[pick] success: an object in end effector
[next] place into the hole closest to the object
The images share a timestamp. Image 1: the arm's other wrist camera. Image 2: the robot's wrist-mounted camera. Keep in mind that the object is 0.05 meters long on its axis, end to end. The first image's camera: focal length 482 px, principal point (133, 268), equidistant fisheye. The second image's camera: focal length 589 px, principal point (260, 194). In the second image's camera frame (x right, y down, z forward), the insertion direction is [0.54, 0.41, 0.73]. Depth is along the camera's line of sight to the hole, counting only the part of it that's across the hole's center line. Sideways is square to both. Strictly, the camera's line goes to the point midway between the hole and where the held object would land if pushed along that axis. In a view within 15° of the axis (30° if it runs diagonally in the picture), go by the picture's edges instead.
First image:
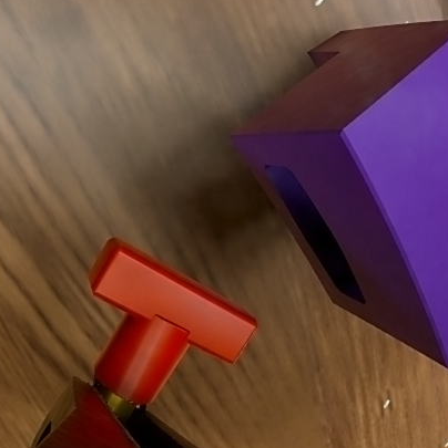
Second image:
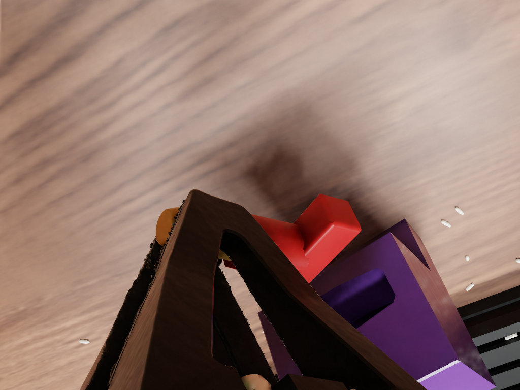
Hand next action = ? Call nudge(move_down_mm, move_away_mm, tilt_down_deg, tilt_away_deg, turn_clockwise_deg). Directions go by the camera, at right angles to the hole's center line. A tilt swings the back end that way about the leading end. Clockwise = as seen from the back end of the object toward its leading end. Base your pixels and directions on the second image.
nudge(11.1, 1.8, -18, -12, 0)
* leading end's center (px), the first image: (188, 279)
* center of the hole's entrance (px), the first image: (317, 236)
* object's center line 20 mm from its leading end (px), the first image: (141, 353)
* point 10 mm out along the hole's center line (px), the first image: (286, 263)
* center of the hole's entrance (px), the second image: (337, 312)
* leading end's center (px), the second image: (317, 255)
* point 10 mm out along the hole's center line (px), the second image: (323, 303)
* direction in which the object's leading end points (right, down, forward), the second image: [0.80, 0.20, 0.56]
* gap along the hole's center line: 29.6 mm
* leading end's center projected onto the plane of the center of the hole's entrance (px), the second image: (359, 286)
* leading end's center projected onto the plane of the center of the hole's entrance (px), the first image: (287, 197)
